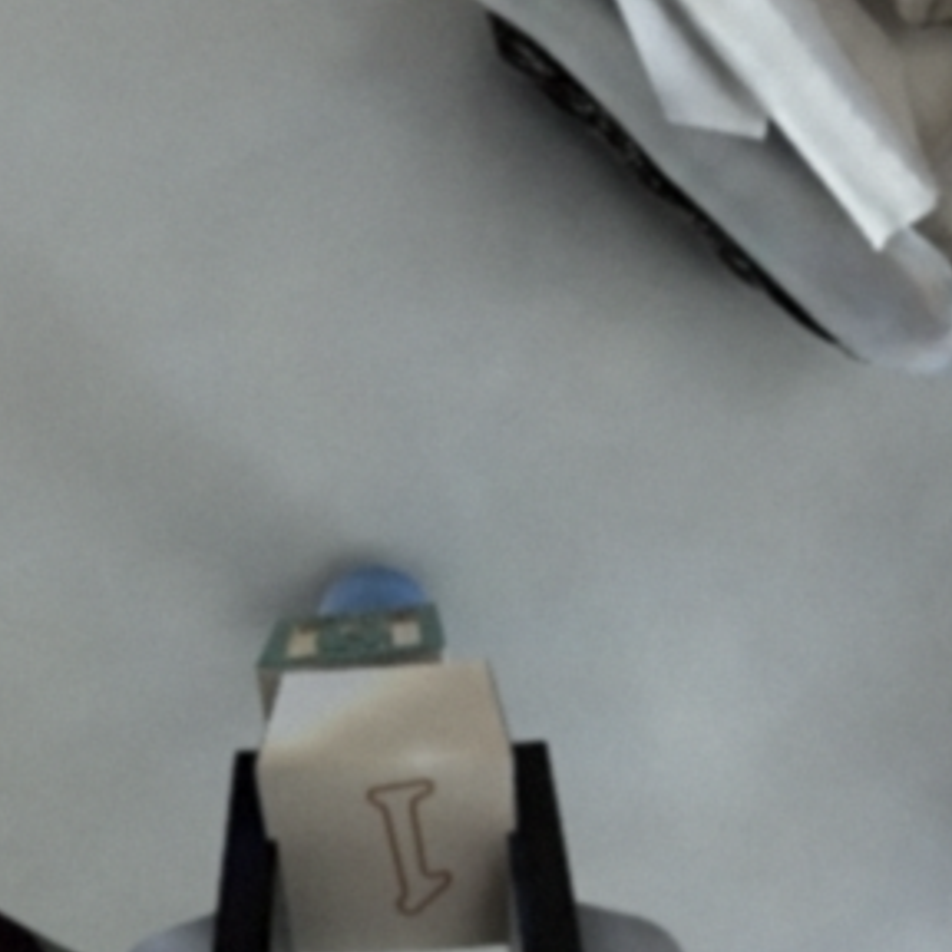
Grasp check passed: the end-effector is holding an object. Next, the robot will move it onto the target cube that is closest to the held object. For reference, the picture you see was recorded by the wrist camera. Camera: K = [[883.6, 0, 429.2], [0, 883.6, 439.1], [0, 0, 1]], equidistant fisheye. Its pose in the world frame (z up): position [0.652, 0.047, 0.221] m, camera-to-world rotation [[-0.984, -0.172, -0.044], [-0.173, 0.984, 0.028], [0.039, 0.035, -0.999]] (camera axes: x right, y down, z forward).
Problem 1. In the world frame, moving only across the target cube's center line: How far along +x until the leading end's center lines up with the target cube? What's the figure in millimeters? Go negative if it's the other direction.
5
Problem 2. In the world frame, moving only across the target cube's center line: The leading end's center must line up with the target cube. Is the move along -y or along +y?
+y
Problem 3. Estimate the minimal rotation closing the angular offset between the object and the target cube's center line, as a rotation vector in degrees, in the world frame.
[6, 0, 0]
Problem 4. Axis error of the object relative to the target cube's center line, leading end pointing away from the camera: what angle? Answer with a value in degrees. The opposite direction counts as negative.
-6
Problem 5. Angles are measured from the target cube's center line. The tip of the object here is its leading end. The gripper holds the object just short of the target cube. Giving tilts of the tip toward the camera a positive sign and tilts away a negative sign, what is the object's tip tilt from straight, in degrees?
+6°
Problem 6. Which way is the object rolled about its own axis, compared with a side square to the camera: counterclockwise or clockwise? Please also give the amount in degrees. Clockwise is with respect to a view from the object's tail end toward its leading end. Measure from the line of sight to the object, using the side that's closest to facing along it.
Counterclockwise, 7°
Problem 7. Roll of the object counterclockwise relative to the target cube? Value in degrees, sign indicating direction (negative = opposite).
-2
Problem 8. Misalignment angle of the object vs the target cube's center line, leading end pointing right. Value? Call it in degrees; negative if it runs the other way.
1
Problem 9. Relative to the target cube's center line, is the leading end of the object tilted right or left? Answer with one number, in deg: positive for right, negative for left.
1
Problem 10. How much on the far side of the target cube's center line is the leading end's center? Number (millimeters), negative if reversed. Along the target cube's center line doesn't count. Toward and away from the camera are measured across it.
-1
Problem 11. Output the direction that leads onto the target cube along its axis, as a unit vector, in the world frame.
[0.00, 0.00, -1.00]
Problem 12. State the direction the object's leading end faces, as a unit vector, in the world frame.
[0.00, -0.10, -1.00]
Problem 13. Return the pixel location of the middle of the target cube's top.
(362, 748)
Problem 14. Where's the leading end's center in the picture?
(393, 754)
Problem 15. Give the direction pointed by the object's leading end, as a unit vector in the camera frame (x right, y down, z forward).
[-0.02, -0.13, 0.99]
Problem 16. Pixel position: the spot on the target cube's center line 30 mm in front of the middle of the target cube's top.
(354, 835)
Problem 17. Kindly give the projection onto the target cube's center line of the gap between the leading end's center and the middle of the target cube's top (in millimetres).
4 mm
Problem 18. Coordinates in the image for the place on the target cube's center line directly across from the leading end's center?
(361, 756)
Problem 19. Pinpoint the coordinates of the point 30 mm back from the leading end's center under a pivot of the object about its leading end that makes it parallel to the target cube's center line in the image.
(393, 846)
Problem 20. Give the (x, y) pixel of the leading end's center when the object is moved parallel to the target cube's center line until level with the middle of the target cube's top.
(393, 745)
